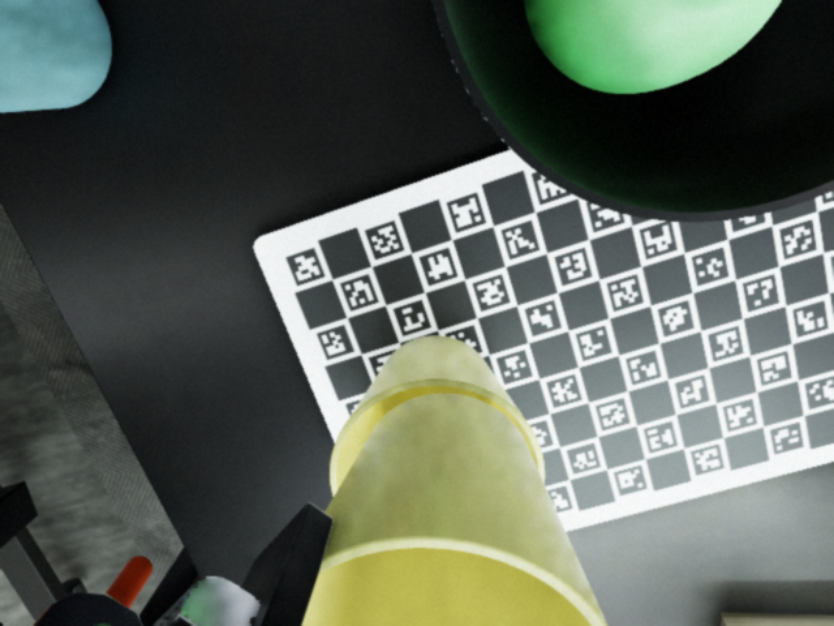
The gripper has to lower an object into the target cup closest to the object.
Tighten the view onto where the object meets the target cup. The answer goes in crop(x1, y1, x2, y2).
crop(150, 196, 580, 626)
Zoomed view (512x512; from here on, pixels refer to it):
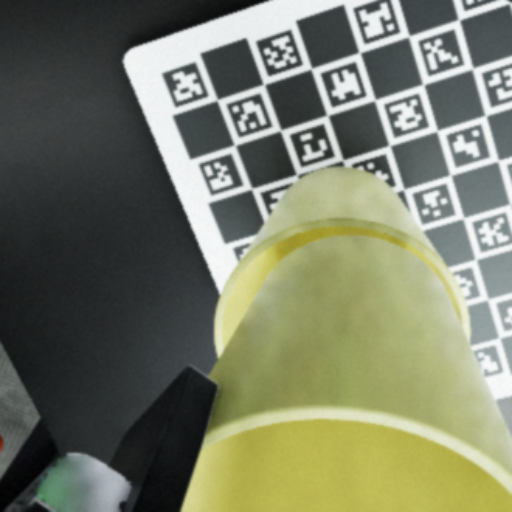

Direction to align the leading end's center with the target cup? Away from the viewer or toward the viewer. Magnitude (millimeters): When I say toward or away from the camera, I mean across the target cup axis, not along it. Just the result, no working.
Away, 8.5 mm

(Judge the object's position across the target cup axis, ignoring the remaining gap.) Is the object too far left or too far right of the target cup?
right

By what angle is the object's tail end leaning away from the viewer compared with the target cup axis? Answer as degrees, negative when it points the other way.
2.9

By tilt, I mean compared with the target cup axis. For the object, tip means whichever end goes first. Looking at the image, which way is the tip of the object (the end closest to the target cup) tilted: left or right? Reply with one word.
right

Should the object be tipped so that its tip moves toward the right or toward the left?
Its tip should move toward the left.

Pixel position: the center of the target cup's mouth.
(341, 337)

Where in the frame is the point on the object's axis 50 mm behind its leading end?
(345, 453)

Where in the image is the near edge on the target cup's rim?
(338, 226)

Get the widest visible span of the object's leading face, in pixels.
196 px

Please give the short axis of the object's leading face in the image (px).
167 px

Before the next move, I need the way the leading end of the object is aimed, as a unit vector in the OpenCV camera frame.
[0.08, -0.32, 0.94]

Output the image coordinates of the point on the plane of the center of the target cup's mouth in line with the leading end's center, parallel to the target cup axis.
(352, 312)
